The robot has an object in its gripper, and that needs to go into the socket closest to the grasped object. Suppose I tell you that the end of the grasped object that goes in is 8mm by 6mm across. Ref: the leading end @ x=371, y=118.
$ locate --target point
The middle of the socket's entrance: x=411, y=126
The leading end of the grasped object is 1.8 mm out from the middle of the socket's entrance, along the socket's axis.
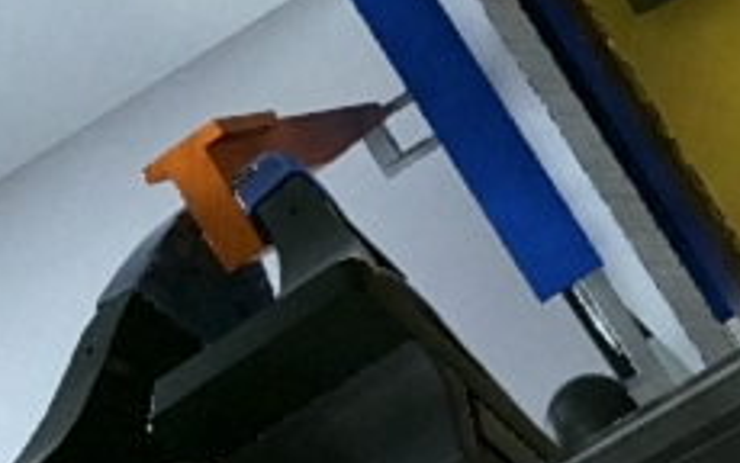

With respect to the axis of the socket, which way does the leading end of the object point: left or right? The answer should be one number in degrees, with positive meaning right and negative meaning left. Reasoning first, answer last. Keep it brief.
Leading end at x=371, y=118
50 mm back along its center line: x=300, y=133
If it were straight, that would be at x=362, y=122
The difference has a component of 62.8 px left
At about 4.92 px/mm, that's 62.8 / 4.92 = 12.8 mm
Its rear end leans asin(12.8 / 50) = 15° that way, so its leading end points right
Answer: 15
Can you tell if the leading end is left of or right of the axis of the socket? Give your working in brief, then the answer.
Leading end at x=371, y=118, socket at x=411, y=126
Gap along the axis ≈ 1.8 mm
Pushed straight in, it lands at x=371, y=118
Its miss has a component of 39.8 px left
Scale that way ≈ 4.08 px/mm
Offset = 39.8 / 4.08 = 9.8 mm
Answer: Left
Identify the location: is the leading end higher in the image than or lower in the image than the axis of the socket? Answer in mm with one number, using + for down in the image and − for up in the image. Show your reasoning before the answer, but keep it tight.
Leading end at x=371, y=118, socket at x=411, y=126
Gap along the axis ≈ 1.8 mm
Pushed straight in, it lands at x=371, y=118
Its miss has a component of 7.9 px up in the image
Scale that way ≈ 4.08 px/mm
Offset = 7.9 / 4.08 = 1.9 mm
Answer: -1.9
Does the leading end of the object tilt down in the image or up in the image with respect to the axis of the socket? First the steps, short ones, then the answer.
Leading end at x=371, y=118
50 mm back along its center line: x=300, y=133
If it were straight, that would be at x=362, y=122
The difference has a component of 11.2 px down in the image
At about 4.91 px/mm, that's 11.2 / 4.91 = 2.3 mm
Its rear end leans asin(2.3 / 50) = 3° that way, so its leading end points up in the image
Answer: Up
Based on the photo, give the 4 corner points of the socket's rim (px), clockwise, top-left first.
x=380, y=121, x=420, y=96, x=441, y=130, x=402, y=155
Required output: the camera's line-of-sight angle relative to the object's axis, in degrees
17°
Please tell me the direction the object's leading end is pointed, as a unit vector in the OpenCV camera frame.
[0.24, -0.02, 0.97]
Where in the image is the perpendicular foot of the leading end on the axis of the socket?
x=411, y=126
